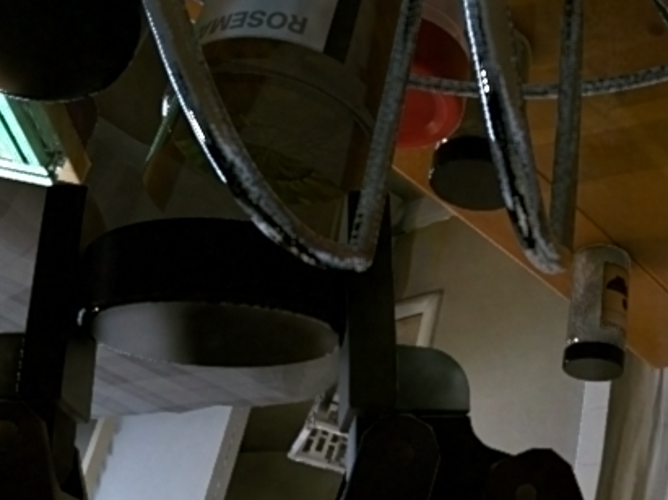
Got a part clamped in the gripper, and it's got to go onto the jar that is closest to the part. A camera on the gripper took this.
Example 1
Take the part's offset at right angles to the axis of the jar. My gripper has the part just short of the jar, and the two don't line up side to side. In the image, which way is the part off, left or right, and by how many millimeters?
Left, 2.1 mm

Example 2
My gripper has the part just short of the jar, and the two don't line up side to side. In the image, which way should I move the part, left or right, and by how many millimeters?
Right, 2.1 mm

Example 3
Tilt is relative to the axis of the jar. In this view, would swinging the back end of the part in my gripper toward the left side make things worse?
No

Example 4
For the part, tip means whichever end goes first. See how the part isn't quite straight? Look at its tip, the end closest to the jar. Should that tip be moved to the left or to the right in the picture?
Right

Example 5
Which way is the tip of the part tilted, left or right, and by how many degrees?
Left, 14 degrees

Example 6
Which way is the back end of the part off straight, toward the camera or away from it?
Away from the camera, by 4°.
